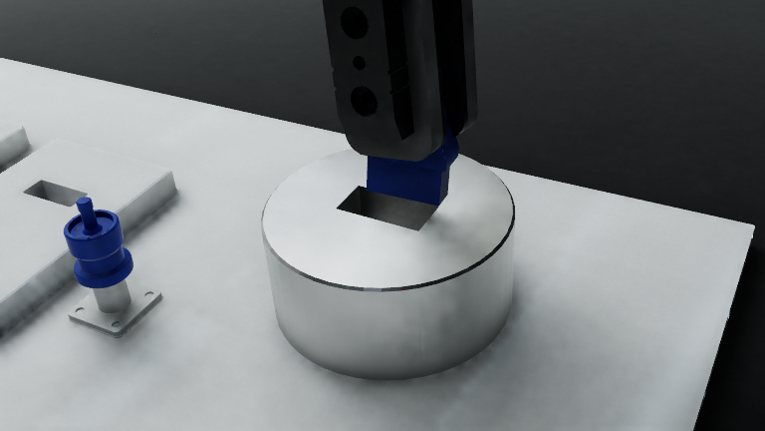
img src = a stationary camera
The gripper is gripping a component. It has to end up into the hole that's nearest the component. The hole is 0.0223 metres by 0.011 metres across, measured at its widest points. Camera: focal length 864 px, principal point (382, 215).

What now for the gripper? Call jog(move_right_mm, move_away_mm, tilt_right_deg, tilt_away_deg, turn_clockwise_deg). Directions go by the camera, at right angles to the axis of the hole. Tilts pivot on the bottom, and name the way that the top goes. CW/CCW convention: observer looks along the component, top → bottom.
jog(-4.9, 1.4, -5, -6, 7)

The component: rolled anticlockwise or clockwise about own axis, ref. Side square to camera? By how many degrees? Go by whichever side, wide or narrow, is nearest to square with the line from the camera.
Clockwise, 19.1°
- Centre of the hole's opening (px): (387, 207)
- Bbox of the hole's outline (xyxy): [335, 185, 439, 231]
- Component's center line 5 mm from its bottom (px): (408, 173)
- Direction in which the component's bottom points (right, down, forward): [-0.04, 0.87, 0.48]
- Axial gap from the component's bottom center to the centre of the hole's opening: 4.9 mm
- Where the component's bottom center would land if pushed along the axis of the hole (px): (407, 209)
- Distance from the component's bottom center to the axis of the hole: 5.0 mm
